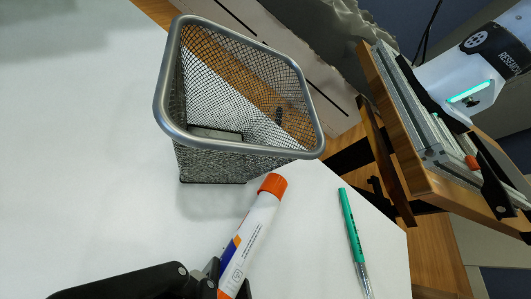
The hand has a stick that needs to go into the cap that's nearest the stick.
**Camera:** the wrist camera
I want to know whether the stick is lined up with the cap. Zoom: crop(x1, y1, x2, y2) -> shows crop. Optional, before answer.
crop(190, 169, 320, 299)
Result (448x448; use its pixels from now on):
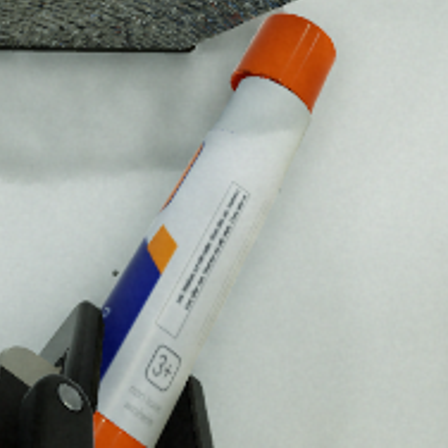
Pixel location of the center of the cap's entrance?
[268, 99]
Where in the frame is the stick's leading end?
[274, 103]
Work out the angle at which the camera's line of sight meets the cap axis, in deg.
64°
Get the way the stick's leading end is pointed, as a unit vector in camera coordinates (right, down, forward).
[0.46, -0.62, 0.63]
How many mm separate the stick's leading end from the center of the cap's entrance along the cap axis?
0.6 mm
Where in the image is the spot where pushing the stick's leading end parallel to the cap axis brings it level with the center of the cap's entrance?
[275, 102]
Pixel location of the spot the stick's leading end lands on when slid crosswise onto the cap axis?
[267, 100]
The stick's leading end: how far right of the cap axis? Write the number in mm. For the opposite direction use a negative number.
+2.3
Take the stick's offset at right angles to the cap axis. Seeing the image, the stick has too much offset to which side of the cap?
The right
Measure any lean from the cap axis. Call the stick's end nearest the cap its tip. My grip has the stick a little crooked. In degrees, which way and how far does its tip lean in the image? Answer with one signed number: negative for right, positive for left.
-2°
